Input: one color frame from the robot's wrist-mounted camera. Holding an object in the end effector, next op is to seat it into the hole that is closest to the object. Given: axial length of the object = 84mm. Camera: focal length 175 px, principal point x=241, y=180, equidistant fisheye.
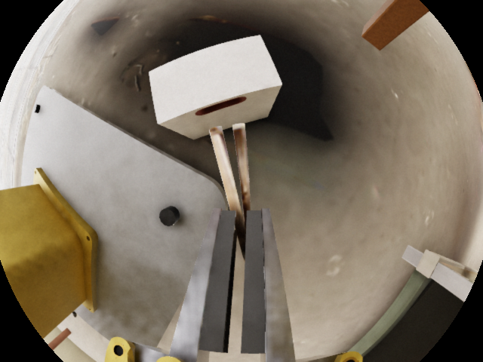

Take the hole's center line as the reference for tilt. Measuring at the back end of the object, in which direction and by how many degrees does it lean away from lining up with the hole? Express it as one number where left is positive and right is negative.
+6°
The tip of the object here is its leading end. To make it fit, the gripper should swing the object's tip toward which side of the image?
Left
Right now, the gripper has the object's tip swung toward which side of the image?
Right
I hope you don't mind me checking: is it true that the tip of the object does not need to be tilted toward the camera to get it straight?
No
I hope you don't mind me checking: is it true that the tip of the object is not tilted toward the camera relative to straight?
Yes
